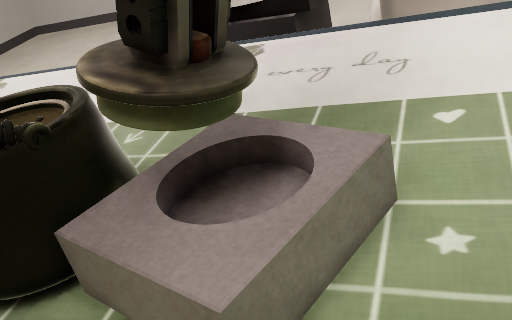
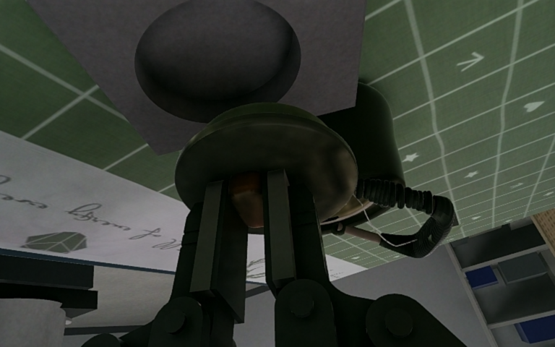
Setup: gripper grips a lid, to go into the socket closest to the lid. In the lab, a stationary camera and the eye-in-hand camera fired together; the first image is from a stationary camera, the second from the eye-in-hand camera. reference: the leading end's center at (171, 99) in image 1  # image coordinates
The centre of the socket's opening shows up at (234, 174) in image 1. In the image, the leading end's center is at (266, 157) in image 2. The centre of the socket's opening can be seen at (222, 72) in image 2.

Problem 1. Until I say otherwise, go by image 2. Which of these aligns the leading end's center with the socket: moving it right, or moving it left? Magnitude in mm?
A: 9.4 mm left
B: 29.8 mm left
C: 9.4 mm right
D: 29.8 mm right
A
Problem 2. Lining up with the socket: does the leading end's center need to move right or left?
Left
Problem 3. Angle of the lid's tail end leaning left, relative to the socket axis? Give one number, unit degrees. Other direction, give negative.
+9.1
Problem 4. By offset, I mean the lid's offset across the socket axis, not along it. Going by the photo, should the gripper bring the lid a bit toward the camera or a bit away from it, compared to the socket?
A bit toward the camera, 10.4 mm.
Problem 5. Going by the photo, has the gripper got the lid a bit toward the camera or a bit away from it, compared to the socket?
A bit away from the camera, 10.4 mm.
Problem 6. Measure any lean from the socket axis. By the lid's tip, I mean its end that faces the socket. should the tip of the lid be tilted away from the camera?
no
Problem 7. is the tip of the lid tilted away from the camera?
yes
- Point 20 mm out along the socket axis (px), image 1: (220, 127)
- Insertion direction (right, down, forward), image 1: [0.22, 0.85, 0.47]
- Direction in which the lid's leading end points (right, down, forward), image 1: [-0.03, 0.86, 0.51]
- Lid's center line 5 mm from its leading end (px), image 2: (266, 168)
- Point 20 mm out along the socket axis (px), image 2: (229, 113)
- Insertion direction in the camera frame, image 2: [-0.21, -0.85, 0.48]
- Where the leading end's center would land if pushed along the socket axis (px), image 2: (250, 86)
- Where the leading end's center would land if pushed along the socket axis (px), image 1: (198, 180)
